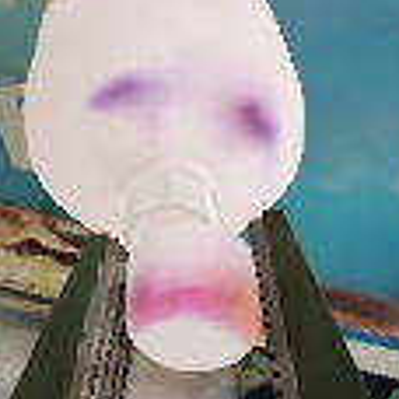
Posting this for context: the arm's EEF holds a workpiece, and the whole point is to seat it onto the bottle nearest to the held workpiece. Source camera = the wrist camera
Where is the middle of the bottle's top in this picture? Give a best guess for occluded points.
x=170, y=241
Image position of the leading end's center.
x=191, y=269
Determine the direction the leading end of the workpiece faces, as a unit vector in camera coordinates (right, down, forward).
[-0.01, -0.44, 0.90]
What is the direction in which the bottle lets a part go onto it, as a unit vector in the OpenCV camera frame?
[-0.02, -0.41, 0.91]
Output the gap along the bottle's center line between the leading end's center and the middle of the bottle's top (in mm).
15 mm
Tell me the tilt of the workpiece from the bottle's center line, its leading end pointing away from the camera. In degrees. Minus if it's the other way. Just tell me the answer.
-2
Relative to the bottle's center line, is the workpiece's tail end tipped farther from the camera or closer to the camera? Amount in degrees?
Farther, 2 deg
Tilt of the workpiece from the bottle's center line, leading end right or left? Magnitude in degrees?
0 deg
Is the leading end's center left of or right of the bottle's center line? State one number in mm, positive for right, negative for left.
4
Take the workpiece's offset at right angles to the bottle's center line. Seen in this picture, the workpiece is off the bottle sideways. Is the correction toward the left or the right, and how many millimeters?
Toward the left, 4 mm
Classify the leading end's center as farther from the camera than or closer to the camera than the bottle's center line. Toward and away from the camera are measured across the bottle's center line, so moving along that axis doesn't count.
Closer
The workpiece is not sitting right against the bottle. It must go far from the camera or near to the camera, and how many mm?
Far from the camera, by 5 mm.
